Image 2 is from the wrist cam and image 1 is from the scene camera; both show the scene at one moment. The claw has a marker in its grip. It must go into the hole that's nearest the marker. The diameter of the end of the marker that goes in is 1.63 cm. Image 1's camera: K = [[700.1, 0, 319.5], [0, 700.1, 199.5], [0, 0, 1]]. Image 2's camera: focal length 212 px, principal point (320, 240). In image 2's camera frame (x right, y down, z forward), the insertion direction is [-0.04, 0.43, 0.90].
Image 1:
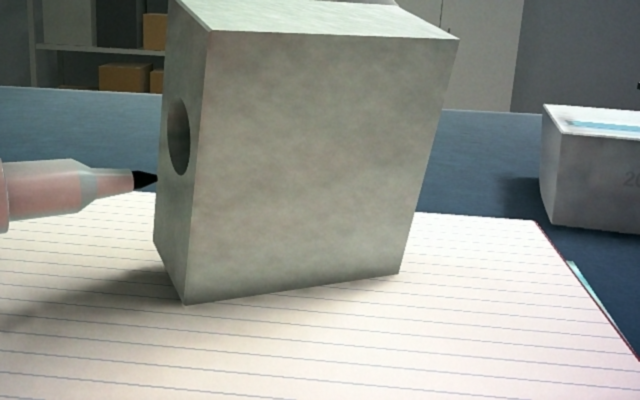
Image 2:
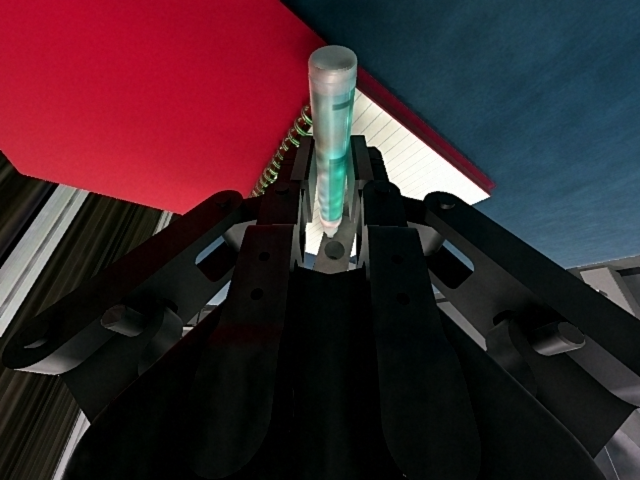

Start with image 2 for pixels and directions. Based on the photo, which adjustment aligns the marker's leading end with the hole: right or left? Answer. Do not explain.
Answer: Right

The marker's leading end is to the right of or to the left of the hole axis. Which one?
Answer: Left

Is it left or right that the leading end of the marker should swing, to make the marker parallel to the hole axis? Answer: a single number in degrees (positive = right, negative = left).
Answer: -4

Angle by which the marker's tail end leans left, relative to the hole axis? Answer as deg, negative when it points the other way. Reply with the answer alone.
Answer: 4
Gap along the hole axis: 6 mm
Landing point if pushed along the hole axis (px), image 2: (329, 241)
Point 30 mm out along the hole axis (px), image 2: (338, 235)
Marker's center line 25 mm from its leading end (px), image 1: (38, 189)
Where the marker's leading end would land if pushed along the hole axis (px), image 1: (183, 176)

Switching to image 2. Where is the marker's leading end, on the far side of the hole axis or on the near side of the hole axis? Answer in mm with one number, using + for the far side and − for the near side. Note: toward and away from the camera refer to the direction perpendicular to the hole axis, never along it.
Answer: 8

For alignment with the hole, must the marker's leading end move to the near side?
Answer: Yes
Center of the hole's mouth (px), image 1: (178, 135)
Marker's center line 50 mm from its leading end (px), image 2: (330, 205)
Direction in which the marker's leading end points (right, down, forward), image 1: [0.85, -0.11, 0.52]
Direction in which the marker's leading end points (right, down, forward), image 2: [0.04, 0.44, 0.90]
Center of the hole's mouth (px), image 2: (334, 250)
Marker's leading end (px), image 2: (330, 238)

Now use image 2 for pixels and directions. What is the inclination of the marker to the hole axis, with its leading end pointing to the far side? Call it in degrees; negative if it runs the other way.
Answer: 0
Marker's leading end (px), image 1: (156, 178)
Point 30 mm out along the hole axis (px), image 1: (39, 140)
